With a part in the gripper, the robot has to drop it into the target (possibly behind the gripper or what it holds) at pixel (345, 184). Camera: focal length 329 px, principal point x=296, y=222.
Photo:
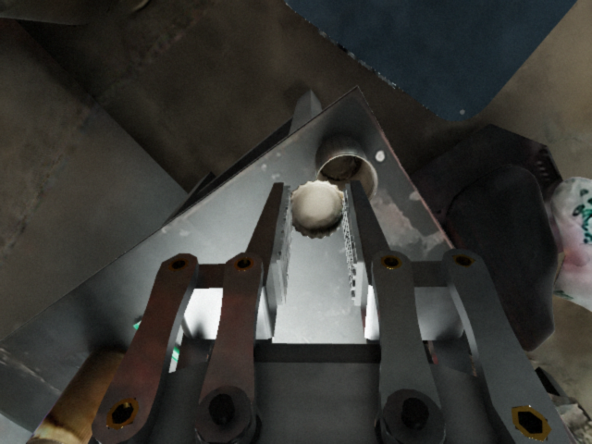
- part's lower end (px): x=317, y=206
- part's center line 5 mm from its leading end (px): x=317, y=209
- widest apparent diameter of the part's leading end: 53 px
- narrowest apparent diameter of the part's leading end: 50 px
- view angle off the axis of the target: 22 deg
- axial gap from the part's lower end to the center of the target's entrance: 42.7 mm
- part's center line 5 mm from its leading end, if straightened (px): x=317, y=210
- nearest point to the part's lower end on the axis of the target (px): x=354, y=216
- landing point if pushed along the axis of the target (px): x=315, y=176
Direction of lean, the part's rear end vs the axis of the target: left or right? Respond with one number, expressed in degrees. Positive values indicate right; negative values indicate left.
-1
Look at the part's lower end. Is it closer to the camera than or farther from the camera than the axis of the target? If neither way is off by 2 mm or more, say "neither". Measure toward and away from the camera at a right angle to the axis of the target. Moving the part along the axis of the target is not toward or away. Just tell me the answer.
closer
